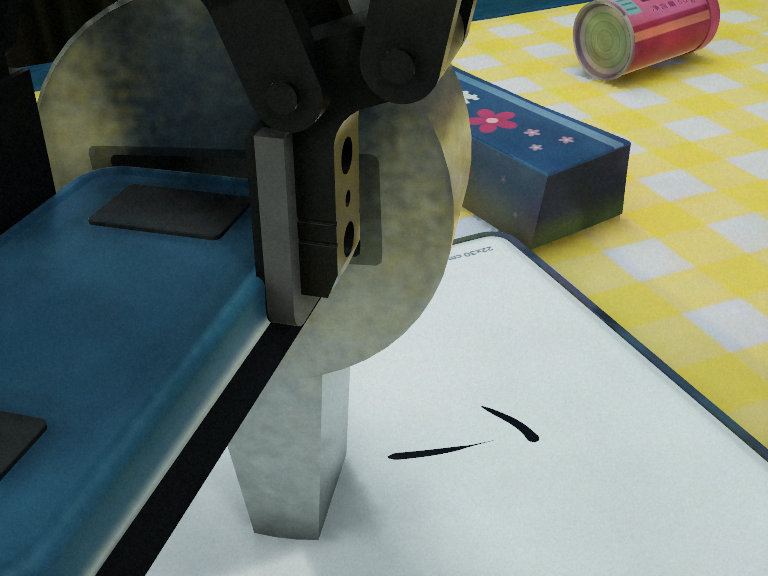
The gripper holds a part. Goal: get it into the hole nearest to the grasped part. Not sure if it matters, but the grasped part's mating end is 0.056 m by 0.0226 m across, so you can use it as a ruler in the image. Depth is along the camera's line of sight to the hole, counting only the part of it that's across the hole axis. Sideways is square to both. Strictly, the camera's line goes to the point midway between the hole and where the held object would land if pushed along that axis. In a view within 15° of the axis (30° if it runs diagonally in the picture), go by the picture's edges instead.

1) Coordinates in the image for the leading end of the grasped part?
[216, 218]
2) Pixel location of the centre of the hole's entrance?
[236, 205]
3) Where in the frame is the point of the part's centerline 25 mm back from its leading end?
[164, 273]
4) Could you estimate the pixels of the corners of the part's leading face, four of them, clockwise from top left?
[117, 162], [310, 183], [315, 275], [132, 250]
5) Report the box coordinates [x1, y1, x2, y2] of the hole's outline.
[109, 153, 362, 257]
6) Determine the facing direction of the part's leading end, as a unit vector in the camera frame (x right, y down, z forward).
[0.27, -0.50, 0.83]
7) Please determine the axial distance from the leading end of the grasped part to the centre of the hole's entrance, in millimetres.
4.3
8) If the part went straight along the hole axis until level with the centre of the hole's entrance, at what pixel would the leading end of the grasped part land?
[223, 210]
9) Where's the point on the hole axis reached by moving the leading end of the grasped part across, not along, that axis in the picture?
[230, 214]
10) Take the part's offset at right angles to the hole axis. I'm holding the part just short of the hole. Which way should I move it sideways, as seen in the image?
Right.
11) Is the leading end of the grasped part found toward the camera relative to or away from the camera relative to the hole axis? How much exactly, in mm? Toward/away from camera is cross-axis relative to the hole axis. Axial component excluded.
3.0 mm away
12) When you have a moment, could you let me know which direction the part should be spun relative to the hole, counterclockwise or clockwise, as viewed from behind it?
Counterclockwise
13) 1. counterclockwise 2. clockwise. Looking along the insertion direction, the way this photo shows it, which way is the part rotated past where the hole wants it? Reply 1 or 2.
2
